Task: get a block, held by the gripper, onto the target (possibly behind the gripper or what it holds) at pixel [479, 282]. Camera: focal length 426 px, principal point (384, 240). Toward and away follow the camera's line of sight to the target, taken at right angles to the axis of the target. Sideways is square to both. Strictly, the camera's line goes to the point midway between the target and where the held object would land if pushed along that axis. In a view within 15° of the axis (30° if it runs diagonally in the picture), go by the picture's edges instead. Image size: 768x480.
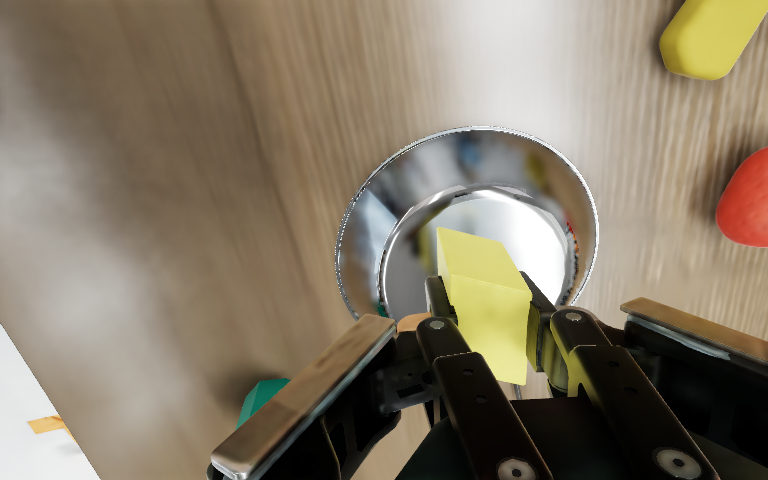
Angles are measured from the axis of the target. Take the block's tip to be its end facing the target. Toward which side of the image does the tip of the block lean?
Right
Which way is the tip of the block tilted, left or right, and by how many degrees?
Right, 4 degrees
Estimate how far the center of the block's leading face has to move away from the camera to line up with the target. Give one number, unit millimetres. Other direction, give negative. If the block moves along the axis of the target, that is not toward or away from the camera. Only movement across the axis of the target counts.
15.4
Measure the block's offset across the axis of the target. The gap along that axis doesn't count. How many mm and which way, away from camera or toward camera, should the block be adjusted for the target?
15.4 mm away from the camera.
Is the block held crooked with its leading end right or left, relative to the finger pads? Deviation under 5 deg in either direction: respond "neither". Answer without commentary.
neither
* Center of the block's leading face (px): (469, 275)
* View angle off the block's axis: 31 deg
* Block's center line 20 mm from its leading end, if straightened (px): (482, 301)
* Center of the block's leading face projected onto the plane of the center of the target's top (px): (461, 259)
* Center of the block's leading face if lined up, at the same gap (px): (488, 299)
